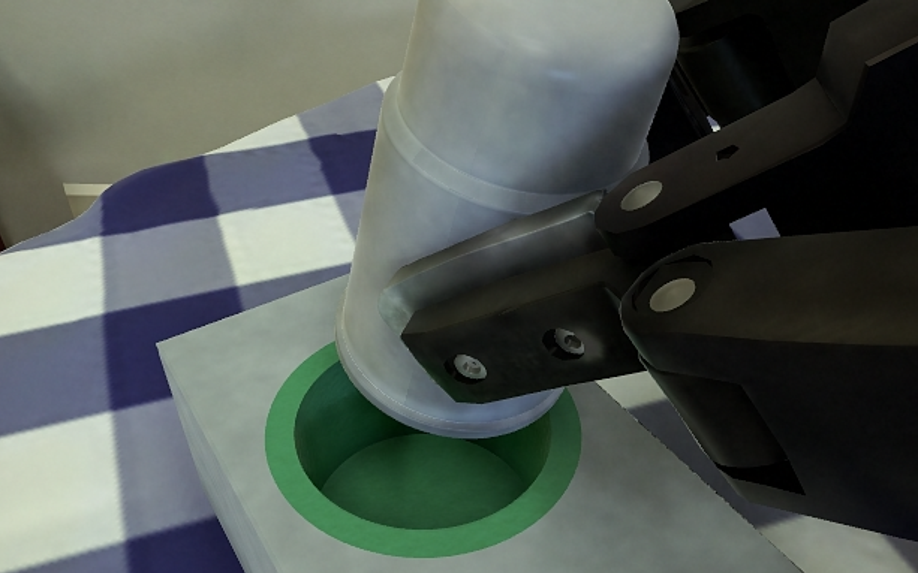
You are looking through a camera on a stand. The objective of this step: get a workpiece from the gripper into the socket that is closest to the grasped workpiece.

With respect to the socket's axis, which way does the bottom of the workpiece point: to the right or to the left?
left
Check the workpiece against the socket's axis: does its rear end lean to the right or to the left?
right
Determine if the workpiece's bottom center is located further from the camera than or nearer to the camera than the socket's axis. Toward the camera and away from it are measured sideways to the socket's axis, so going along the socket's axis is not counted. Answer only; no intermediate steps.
further
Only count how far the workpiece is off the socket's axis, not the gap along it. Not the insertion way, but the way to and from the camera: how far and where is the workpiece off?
16.7 mm too far from the camera
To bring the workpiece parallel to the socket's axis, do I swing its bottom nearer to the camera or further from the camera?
nearer
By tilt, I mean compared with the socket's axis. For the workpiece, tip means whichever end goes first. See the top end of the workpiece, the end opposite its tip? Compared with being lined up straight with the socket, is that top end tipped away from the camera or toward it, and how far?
Toward the camera, 8 degrees.
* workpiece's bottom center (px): x=453, y=339
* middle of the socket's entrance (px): x=422, y=421
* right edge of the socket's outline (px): x=551, y=423
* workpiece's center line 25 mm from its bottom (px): x=482, y=242
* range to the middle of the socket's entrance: 14.1 cm
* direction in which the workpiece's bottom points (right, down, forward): [-0.15, 0.62, 0.77]
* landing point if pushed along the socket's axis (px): x=452, y=358
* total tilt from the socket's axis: 13°
